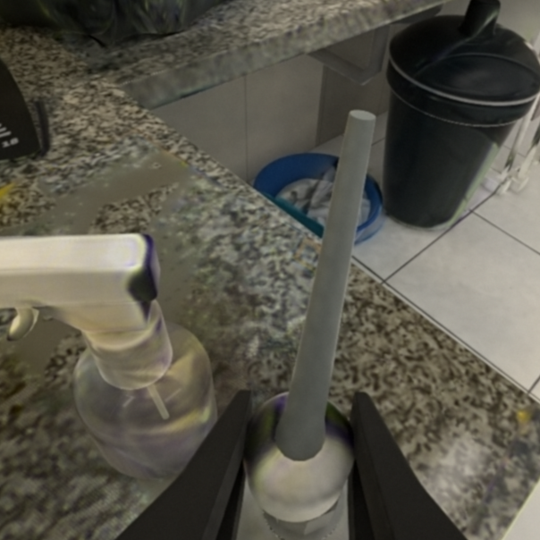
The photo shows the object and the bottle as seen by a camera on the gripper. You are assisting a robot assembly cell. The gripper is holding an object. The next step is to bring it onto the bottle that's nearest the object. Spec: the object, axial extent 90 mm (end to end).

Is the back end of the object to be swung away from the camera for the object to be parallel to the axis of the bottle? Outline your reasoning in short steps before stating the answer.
If it were straight, the object would be seen about 20° from end-on
It's seen about 15° from end-on
Its back end leans 20 - 15 = 5° toward the camera, so its lower end points away from the camera
=> yes
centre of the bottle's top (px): (307, 480)
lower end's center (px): (296, 467)
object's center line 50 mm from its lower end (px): (306, 382)
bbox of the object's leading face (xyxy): [246, 419, 346, 521]
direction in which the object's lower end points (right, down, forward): [-0.08, 0.59, 0.80]
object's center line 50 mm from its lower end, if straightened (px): (314, 364)
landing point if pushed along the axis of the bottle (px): (294, 480)
